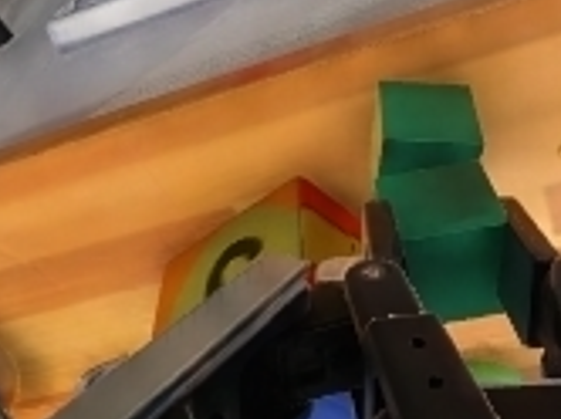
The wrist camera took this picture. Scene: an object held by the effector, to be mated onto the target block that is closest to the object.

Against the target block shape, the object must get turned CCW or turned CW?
CW
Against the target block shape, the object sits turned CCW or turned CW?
CCW
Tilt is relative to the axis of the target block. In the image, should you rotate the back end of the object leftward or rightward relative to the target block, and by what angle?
Leftward, 6°
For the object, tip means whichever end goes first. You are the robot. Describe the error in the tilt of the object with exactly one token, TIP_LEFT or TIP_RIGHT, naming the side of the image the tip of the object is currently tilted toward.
TIP_LEFT
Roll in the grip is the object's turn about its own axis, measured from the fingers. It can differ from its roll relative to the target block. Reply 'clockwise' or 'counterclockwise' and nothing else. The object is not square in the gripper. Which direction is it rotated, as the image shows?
counterclockwise
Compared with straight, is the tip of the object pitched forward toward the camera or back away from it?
The tip is pitched back away from the camera.
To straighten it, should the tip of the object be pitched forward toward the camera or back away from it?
The tip should be pitched forward toward the camera.
